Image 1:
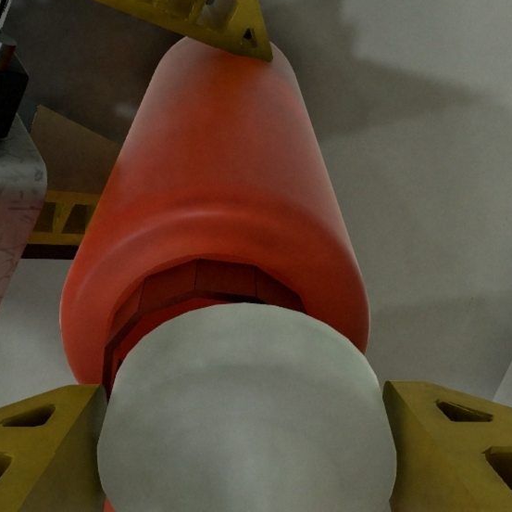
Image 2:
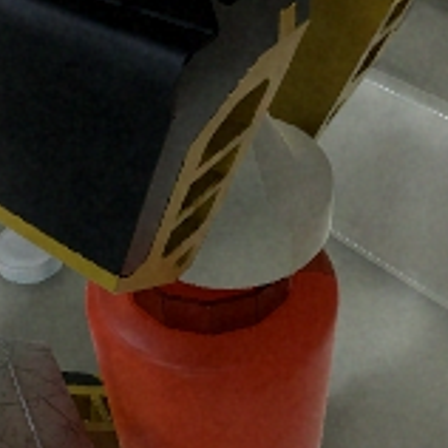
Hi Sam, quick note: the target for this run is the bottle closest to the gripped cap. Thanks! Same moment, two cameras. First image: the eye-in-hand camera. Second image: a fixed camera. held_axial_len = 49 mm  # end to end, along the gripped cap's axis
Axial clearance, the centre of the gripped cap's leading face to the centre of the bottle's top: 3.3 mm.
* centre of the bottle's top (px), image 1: (211, 385)
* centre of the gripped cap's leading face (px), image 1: (245, 409)
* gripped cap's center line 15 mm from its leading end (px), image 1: (244, 497)
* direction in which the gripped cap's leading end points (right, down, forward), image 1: [0.05, -0.39, 0.92]
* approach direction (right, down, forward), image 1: [0.02, -0.38, 0.92]
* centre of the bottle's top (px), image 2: (208, 240)
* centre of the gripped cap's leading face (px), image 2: (230, 217)
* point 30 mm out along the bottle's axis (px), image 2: (203, 115)
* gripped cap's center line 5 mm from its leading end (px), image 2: (229, 198)
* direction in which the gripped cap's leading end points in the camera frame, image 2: [0.02, 0.87, 0.48]
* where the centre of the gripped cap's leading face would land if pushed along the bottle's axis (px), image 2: (230, 229)
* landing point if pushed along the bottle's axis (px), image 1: (245, 393)
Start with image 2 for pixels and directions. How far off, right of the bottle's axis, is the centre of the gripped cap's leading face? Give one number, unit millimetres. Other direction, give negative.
+4.4
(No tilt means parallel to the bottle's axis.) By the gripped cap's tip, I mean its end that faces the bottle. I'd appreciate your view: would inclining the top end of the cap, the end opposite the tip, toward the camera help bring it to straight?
No
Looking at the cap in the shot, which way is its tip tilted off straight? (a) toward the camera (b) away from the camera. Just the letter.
b
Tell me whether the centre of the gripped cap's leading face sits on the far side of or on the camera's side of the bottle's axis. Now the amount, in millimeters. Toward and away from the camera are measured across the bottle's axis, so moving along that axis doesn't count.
far side, 3.2 mm
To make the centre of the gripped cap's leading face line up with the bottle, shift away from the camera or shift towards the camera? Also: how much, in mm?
towards, 3.2 mm
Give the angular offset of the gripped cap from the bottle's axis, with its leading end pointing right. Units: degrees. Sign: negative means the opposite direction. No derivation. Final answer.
+1
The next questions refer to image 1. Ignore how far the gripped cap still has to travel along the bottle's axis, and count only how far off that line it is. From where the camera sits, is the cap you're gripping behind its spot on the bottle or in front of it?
Behind
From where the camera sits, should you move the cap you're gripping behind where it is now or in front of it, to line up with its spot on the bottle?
In front
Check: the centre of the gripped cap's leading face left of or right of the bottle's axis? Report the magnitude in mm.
right, 5.2 mm
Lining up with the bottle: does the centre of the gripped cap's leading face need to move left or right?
left
